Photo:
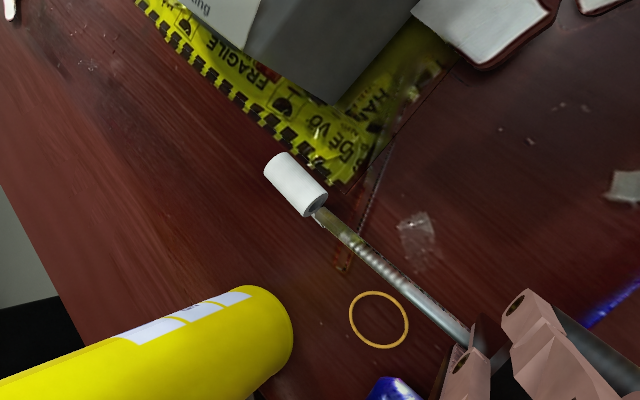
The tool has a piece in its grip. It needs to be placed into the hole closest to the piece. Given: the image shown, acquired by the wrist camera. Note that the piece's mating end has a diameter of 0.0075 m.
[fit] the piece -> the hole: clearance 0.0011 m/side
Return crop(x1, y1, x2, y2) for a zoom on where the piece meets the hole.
crop(270, 180, 370, 280)
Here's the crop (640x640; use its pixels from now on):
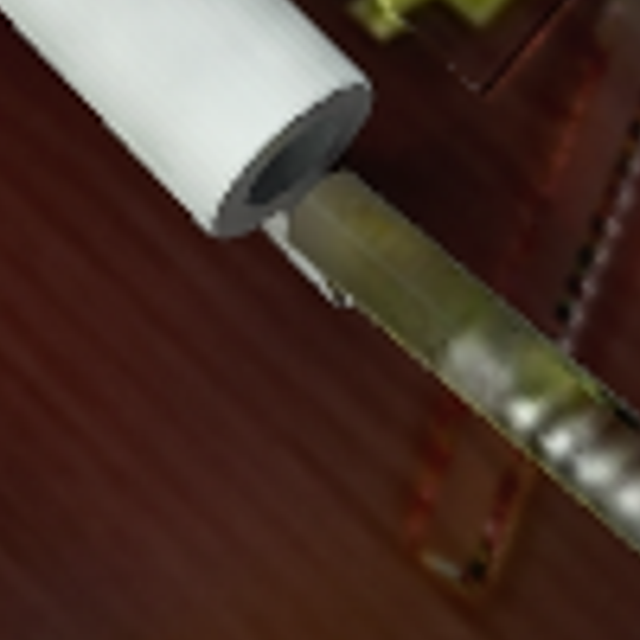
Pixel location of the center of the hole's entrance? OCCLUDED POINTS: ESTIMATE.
(293, 162)
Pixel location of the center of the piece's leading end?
(318, 208)
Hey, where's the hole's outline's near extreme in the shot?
(280, 148)
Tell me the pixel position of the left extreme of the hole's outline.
(248, 205)
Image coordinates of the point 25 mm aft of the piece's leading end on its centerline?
(563, 415)
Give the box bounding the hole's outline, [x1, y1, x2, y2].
[246, 116, 340, 207]
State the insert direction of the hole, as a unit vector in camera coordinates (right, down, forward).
[-0.67, -0.68, 0.29]
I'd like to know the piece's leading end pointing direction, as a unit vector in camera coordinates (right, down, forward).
[-0.71, -0.59, 0.39]
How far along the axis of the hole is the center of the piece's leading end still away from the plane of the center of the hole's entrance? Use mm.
4 mm
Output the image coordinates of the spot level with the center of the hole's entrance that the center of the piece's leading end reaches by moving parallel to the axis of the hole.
(284, 172)
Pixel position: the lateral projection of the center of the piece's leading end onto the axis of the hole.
(328, 197)
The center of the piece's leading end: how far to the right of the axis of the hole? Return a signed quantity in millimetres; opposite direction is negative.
-1
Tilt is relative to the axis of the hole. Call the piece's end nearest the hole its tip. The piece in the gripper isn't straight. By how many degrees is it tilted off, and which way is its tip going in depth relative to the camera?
6°, tip away from the camera
